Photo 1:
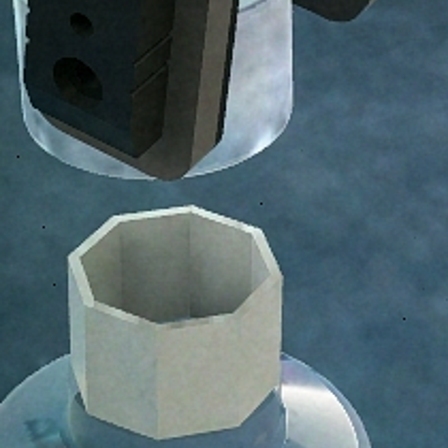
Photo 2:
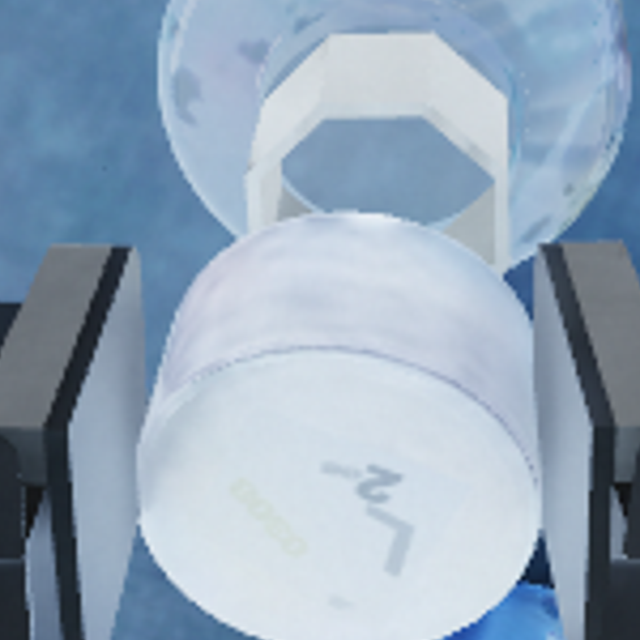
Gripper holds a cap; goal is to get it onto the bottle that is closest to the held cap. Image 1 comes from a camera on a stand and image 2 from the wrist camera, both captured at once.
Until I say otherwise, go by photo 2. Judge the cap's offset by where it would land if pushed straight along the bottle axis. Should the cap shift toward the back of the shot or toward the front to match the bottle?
Toward the front
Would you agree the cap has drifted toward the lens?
No
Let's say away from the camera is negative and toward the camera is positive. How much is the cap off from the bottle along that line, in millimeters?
-3.3 mm
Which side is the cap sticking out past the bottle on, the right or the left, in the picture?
left
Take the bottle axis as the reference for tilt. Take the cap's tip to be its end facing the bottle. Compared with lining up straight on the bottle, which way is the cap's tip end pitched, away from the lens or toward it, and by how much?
Toward the lens, 4°
